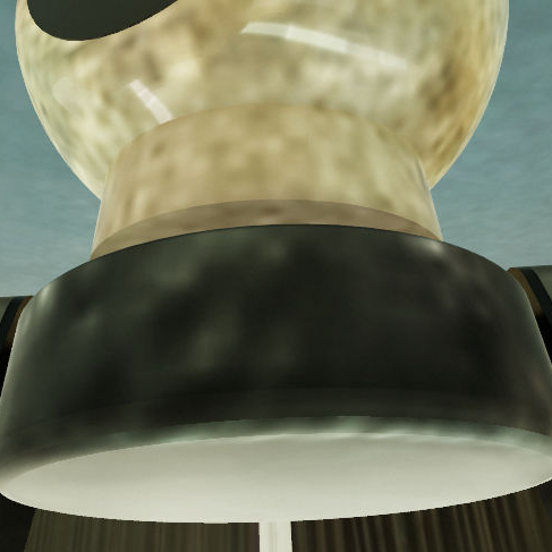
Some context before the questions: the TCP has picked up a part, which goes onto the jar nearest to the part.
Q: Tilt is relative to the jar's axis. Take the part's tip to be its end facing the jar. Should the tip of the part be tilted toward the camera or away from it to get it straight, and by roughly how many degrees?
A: Toward the camera, 7°
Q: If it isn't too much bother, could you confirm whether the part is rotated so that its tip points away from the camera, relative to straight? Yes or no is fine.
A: Yes
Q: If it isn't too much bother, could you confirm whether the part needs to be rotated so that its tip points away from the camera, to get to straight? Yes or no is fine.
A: No
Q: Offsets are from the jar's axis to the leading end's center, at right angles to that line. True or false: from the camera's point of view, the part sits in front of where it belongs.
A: True
